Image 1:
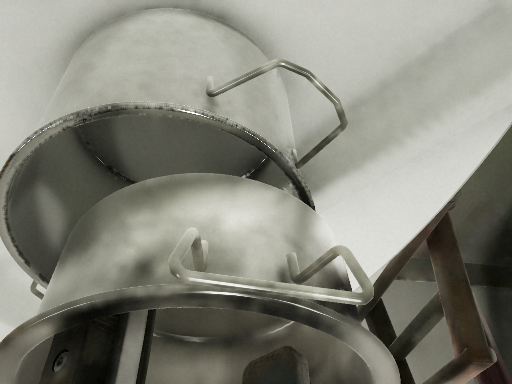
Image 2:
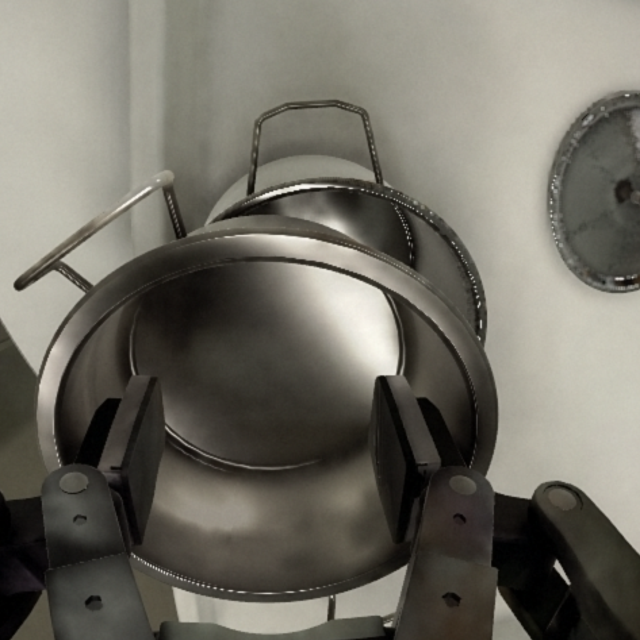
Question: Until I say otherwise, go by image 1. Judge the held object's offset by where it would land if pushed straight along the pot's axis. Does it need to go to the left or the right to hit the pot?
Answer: left

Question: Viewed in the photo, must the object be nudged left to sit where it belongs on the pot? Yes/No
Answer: Yes

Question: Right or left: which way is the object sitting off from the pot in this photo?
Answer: right

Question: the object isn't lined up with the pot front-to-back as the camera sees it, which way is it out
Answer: back, away from the camera

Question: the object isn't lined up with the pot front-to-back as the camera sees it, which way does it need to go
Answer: forward, toward the camera

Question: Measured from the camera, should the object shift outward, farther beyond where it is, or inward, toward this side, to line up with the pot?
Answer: Inward
